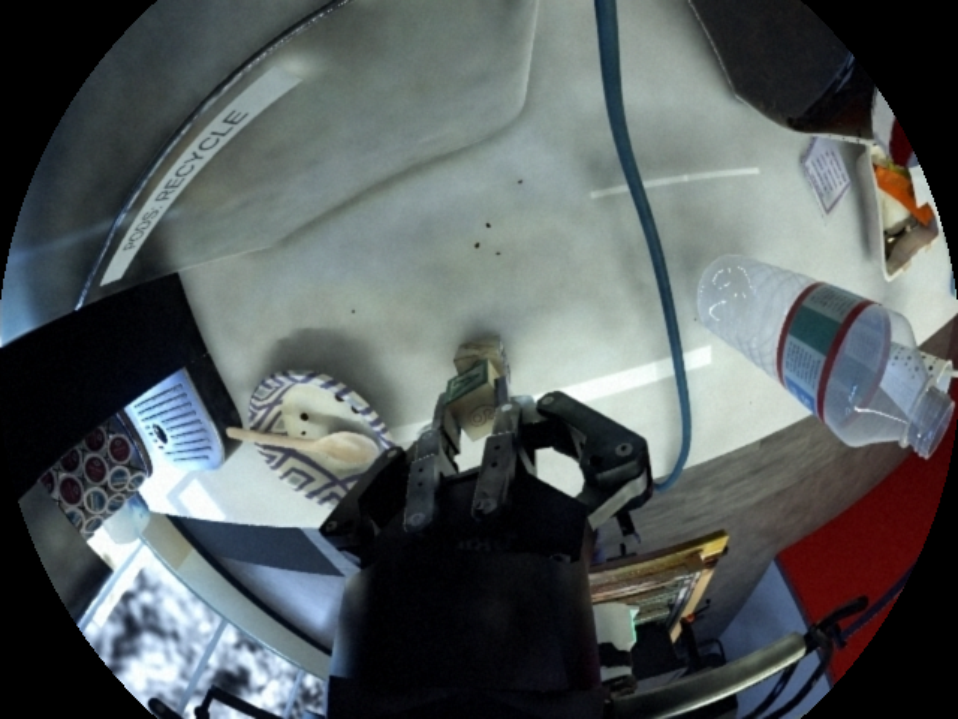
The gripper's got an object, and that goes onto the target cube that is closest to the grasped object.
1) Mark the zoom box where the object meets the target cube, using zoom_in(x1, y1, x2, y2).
zoom_in(390, 290, 540, 440)
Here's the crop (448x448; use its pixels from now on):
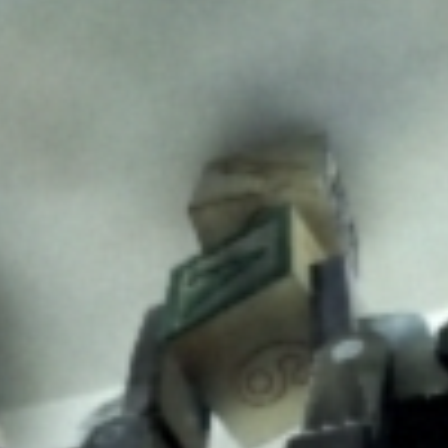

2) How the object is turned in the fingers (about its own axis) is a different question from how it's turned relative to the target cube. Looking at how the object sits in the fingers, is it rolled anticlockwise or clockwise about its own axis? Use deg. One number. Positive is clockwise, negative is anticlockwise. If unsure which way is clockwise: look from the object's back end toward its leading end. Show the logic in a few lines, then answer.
Across its leading end, its midline runs from x=209, y=321 to x=327, y=258
Square in the fingers, that would run from x=204, y=313 to x=332, y=266
So it's rolled about 8° anticlockwise
Answer: -8

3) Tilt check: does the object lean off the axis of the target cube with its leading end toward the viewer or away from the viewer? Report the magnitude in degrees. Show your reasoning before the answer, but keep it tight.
If it were straight, the object would be seen about 29° from end-on
It's seen about 29° from end-on
Its back end leans 29 - 29 = 0°
Answer: 0°

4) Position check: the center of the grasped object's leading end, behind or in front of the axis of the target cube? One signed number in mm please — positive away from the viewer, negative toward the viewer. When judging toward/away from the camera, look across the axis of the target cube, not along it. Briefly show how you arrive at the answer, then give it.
Leading end at x=267, y=290, target cube at x=274, y=255
Gap along the axis ≈ 5.4 mm
Pushed straight on, it lands at x=269, y=278
Its miss has a component of 24.1 px away from the viewer
Scale that way ≈ 4.13 px/mm
Offset = 24.1 / 4.13 = 5.8 mm
Answer: 5.8

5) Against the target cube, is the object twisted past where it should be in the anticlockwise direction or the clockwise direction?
anticlockwise

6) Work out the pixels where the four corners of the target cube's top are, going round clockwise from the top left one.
x=185, y=207, x=324, y=174, x=360, y=301, x=227, y=329

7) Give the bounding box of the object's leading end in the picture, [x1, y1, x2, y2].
[169, 200, 364, 372]

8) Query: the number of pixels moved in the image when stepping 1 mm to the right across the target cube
4.7

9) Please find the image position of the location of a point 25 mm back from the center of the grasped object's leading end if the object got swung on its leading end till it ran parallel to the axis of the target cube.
x=257, y=352
